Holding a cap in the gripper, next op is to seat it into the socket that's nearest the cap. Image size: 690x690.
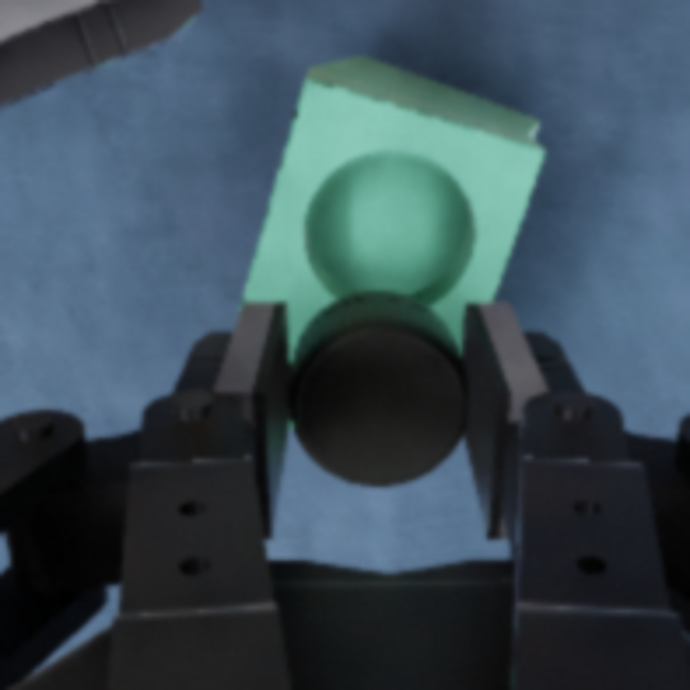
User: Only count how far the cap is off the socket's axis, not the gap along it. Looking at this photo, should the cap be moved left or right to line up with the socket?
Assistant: It should be moved right.

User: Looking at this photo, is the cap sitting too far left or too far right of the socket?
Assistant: It's sitting too far left.

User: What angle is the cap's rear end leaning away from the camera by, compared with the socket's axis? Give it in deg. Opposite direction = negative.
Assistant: 0

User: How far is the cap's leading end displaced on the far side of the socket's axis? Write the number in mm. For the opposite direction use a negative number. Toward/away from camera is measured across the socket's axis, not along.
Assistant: 19

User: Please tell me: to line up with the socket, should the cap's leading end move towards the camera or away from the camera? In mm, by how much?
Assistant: 19 mm towards
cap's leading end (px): (376, 369)
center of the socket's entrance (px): (390, 235)
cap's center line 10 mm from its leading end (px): (379, 393)
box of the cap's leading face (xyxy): [292, 290, 458, 443]
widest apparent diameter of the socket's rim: 171 px
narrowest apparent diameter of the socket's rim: 164 px
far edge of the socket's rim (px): (398, 315)
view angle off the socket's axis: 16°
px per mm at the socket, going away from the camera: 5.4
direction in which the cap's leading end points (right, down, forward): [-0.02, -0.35, 0.94]
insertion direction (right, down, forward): [-0.01, -0.35, 0.94]
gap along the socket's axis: 14 mm
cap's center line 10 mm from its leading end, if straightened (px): (378, 393)
